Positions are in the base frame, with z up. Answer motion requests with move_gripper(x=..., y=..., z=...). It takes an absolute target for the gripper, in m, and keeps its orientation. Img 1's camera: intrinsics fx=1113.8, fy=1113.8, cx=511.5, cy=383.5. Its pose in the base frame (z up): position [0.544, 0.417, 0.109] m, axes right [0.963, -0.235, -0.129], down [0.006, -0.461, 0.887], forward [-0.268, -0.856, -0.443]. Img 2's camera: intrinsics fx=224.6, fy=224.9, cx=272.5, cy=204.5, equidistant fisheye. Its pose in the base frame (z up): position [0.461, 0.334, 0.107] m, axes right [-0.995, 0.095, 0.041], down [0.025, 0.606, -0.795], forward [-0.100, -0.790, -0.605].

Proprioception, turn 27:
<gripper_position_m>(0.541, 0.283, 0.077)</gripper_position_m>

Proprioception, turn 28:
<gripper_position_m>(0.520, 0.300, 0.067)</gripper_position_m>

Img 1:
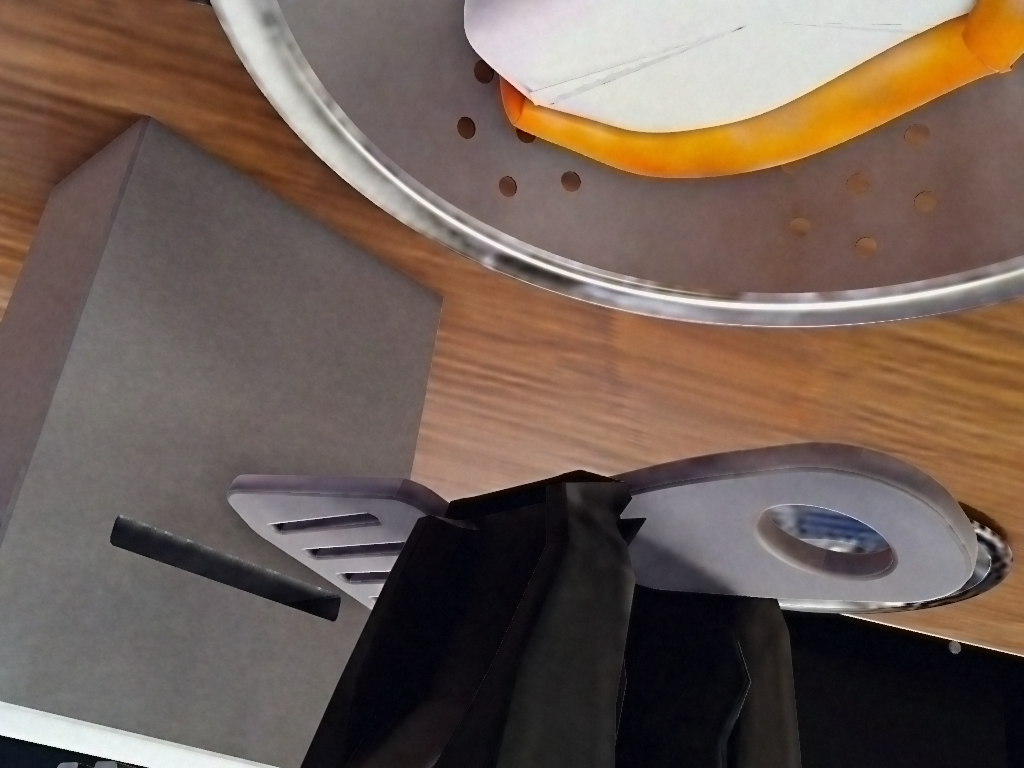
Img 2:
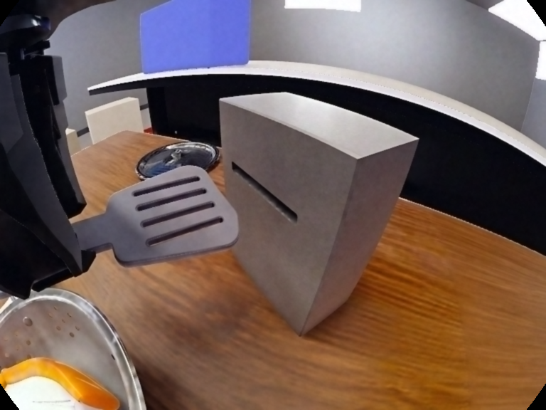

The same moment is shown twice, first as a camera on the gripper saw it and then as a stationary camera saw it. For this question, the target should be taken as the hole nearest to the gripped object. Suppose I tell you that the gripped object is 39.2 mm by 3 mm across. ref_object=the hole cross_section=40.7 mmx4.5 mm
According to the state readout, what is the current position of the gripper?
(0.520, 0.300, 0.067)

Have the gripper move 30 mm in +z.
move_gripper(x=0.520, y=0.300, z=0.097)

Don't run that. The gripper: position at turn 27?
(0.541, 0.283, 0.077)

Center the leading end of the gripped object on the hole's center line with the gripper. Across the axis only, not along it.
move_gripper(x=0.517, y=0.305, z=0.069)
